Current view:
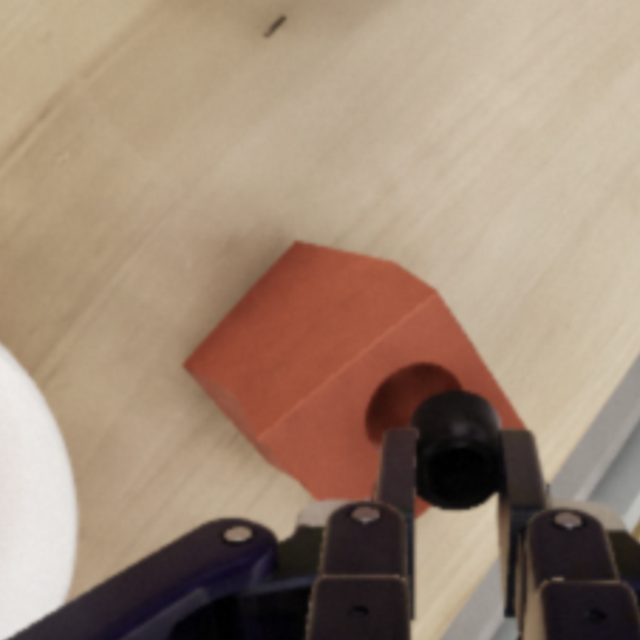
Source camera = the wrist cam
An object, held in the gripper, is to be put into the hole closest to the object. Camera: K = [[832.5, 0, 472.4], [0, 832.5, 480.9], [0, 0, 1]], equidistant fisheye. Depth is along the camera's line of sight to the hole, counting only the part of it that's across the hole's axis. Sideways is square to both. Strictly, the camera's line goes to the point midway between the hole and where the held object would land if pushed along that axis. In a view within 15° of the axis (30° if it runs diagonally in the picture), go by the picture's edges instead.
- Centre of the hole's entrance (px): [416, 413]
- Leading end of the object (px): [454, 430]
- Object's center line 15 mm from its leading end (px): [457, 469]
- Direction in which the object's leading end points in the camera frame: [-0.06, -0.57, 0.82]
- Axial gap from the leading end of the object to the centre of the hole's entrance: 5.0 mm
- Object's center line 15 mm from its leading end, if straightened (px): [485, 461]
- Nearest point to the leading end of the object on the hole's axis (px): [425, 422]
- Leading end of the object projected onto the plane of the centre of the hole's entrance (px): [444, 421]
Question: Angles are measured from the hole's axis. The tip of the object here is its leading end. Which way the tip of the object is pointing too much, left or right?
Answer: It points too much to the right.
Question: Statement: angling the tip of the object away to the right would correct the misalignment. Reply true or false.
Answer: false
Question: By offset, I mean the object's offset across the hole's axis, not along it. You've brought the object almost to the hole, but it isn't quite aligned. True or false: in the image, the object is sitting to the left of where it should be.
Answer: False
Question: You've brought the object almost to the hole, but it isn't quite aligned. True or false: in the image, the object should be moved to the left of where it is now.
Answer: True
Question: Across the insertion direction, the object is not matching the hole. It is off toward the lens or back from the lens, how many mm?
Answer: Back from the lens, 7.0 mm.
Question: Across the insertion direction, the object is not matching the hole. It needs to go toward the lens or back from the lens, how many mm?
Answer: Toward the lens, 7.0 mm.
